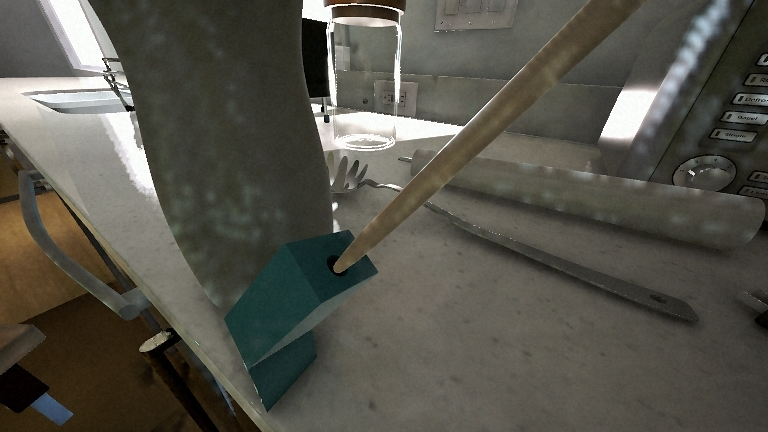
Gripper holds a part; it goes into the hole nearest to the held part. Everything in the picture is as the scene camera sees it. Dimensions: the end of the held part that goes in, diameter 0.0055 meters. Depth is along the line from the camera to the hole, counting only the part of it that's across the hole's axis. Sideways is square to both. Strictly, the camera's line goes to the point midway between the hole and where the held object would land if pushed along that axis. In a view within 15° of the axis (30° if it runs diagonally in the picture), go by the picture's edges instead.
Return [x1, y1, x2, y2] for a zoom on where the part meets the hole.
[260, 200, 400, 340]
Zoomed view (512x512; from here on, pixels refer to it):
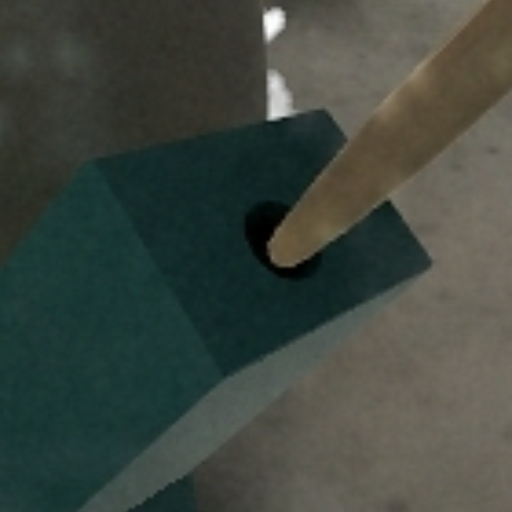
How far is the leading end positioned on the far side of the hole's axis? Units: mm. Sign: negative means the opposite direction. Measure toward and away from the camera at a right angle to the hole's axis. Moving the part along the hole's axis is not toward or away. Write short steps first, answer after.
Leading end at [278, 257], hole at [284, 239]
Gap along the axis ≈ 7.2 mm
Pushed straight in, it lands at [225, 307]
Its miss has a component of 88.5 px towards the camera
Scale that way ≈ 8.79 px/mm
Offset = 88.5 / 8.79 = 10.1 mm
Answer: -10.1
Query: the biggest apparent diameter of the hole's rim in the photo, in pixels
91
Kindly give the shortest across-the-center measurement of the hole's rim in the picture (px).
62
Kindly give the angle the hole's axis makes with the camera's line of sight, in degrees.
49
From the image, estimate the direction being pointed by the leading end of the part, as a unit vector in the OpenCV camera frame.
[-0.65, 0.63, 0.43]
